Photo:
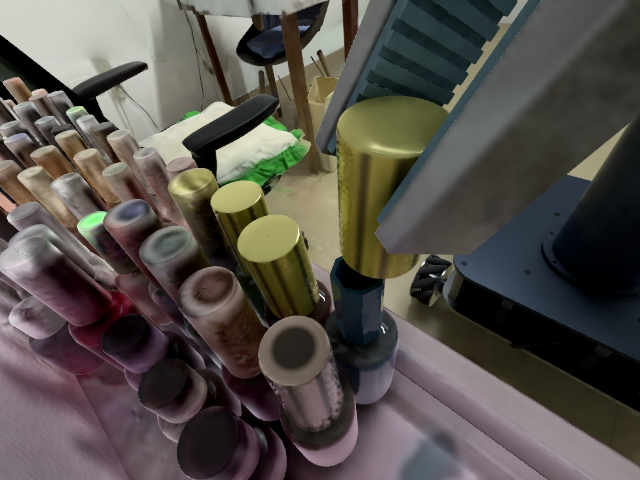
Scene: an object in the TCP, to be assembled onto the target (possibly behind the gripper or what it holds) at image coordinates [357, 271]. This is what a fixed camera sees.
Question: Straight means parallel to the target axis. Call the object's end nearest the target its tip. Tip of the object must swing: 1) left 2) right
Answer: 2
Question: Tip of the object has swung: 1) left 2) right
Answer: 1
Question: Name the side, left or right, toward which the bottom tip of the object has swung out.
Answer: left
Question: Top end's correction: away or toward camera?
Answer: away
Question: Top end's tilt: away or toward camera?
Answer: toward
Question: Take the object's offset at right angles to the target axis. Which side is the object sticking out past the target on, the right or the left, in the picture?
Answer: right
